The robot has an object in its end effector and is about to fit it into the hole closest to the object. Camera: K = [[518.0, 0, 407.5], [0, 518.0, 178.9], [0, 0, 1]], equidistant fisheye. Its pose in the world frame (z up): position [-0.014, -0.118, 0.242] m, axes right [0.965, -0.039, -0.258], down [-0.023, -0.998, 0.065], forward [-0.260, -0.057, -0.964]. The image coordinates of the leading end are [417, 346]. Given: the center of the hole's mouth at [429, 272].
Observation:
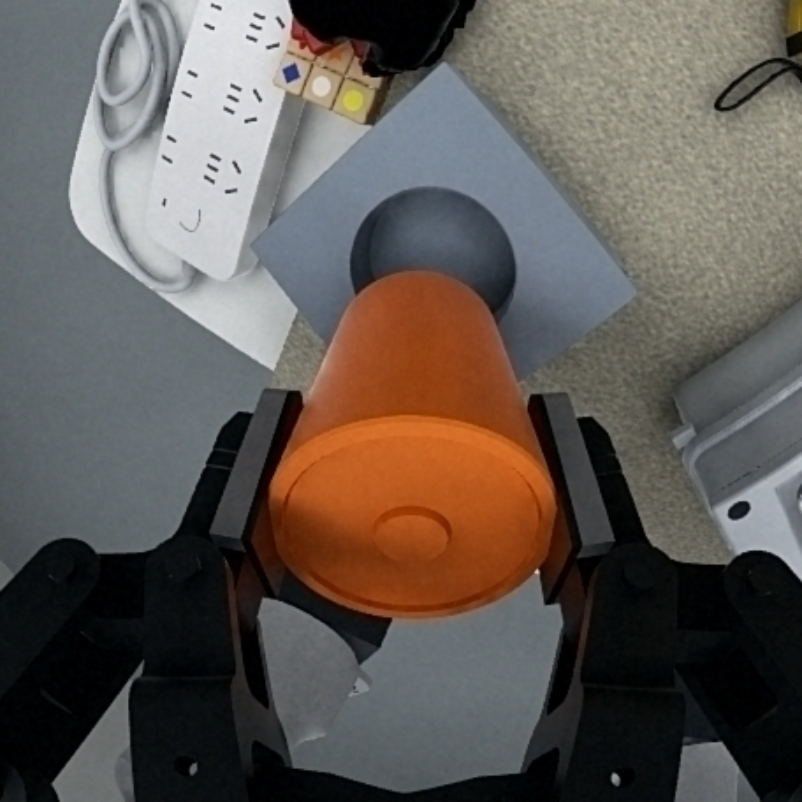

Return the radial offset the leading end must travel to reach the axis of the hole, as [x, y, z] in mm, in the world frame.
[2.2, 21.0, 0.0]
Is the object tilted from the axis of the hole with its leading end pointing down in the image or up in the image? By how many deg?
up, 1°
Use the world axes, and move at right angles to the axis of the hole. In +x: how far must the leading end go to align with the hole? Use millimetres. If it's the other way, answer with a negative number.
+2.2
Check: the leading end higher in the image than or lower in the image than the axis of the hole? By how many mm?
lower, 21.0 mm
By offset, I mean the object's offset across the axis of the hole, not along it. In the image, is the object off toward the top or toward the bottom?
Bottom
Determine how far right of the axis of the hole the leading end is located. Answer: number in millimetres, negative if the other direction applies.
-1.3
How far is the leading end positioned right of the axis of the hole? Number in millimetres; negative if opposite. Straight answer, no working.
-1.3
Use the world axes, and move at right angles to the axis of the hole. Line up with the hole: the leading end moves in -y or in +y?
+y
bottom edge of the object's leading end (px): [417, 415]
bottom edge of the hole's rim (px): [429, 351]
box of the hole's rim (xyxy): [350, 187, 514, 350]
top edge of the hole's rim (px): [430, 186]
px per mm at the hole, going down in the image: 3.1
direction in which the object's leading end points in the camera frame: [0.03, -0.09, 1.00]
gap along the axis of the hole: 9.9 mm
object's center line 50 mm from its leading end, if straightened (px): [361, 429]
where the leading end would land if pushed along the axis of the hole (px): [425, 335]
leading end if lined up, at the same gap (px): [422, 280]
